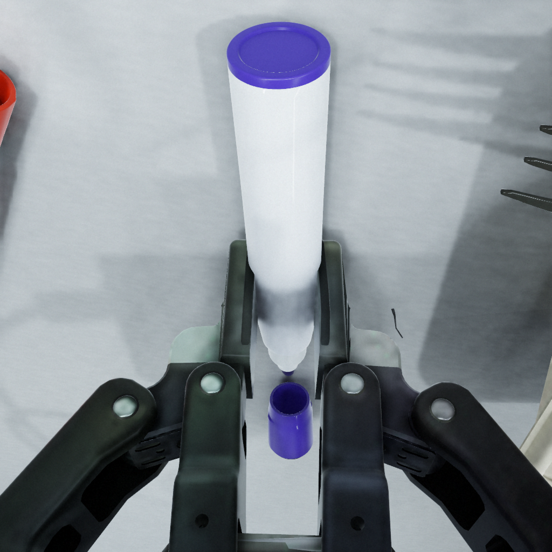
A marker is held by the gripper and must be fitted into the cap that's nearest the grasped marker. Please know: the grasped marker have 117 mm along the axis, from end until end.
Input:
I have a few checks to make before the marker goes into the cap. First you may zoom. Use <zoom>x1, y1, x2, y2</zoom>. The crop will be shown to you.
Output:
<zoom>210, 300, 390, 480</zoom>
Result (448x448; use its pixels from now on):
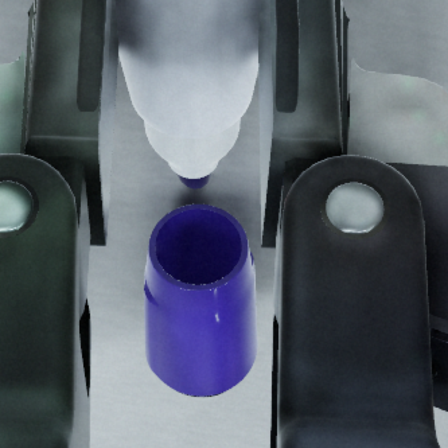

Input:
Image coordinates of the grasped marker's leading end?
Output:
(197, 180)

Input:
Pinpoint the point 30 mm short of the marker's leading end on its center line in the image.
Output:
(193, 54)

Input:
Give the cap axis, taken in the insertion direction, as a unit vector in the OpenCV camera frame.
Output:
[0.03, 0.68, 0.74]

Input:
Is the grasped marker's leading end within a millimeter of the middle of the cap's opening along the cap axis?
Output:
No

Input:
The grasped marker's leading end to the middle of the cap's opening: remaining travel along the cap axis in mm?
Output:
21.9 mm

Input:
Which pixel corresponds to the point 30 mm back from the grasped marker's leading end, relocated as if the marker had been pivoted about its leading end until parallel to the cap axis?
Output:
(192, 38)

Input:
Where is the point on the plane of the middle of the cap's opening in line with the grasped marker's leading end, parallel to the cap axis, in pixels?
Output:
(199, 265)

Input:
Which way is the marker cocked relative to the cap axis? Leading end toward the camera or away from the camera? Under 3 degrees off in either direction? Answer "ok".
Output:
Away

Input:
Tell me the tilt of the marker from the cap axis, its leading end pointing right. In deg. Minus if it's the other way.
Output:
0

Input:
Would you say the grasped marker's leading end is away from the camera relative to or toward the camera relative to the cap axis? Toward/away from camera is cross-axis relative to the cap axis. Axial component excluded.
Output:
Toward

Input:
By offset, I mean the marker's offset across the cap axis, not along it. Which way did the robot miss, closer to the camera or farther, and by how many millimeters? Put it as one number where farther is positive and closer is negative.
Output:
-3.2 mm

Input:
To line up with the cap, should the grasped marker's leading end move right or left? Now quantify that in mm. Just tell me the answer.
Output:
Left, 0.1 mm
